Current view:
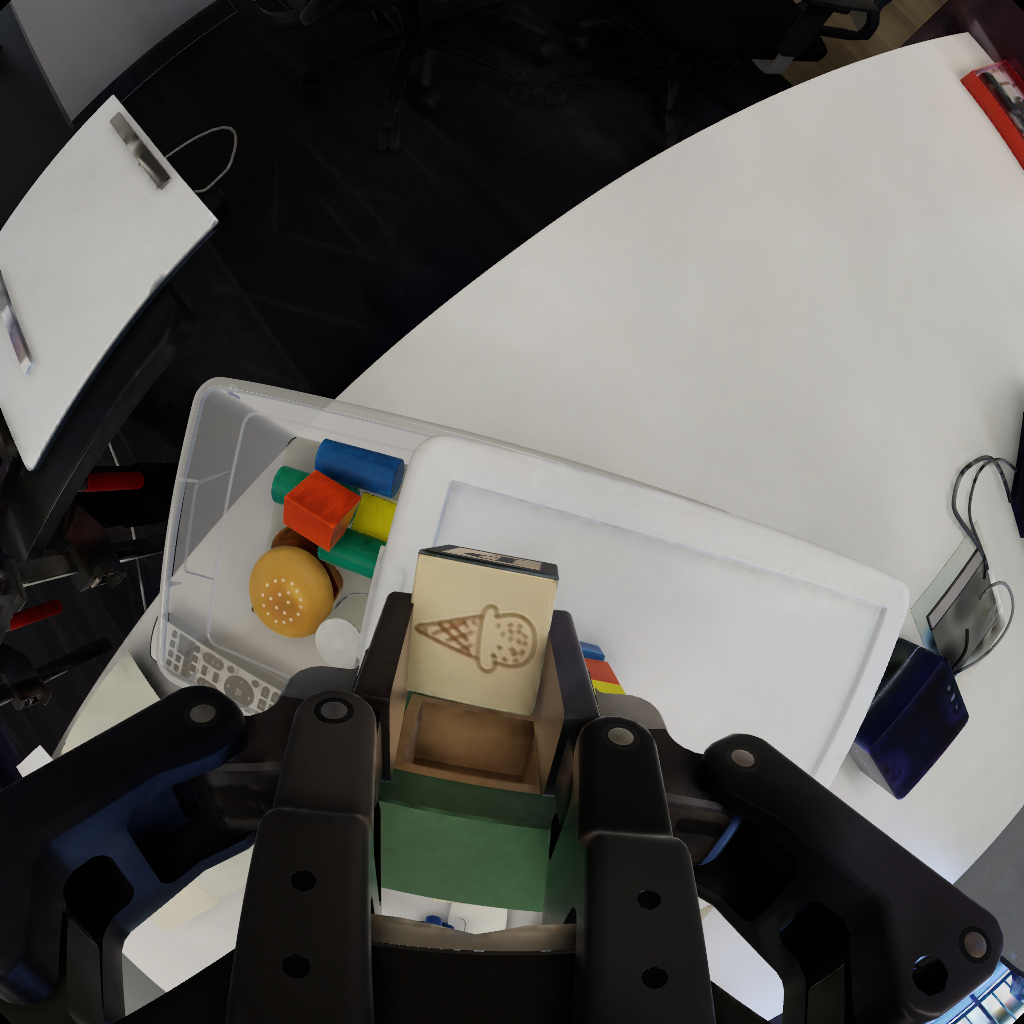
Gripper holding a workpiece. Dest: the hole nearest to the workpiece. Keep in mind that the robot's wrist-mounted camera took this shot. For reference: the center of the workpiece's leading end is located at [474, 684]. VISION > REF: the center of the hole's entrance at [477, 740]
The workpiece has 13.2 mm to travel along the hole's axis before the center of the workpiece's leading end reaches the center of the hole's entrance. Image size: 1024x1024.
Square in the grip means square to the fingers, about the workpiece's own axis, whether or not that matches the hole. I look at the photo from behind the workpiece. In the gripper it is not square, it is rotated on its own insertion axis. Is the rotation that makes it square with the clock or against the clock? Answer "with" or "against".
against

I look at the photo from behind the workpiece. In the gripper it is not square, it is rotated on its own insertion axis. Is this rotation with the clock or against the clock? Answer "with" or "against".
with

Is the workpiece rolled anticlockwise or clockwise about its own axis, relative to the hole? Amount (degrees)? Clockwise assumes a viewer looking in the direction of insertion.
Clockwise, 7 degrees

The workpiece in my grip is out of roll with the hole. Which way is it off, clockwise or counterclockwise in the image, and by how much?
Clockwise, by 7°.

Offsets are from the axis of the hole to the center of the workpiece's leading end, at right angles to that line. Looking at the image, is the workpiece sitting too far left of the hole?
Yes

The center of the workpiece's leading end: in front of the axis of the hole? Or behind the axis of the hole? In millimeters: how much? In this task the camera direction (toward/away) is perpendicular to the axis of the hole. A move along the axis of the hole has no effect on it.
Behind, 3.8 mm

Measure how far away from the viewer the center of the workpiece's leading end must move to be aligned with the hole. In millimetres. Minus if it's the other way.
-3.8

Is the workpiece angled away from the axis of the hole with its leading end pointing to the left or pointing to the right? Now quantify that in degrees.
Right, 1 degree

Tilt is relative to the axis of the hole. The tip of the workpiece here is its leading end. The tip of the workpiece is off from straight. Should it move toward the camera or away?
away

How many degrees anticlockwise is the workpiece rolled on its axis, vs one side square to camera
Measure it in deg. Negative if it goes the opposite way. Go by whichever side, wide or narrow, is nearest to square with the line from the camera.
-6

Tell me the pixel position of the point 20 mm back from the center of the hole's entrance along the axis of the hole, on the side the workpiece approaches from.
[492, 667]

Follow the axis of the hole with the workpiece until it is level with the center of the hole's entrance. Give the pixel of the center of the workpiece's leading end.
[465, 730]

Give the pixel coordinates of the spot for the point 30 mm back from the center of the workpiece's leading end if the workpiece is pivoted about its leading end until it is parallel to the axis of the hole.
[497, 563]
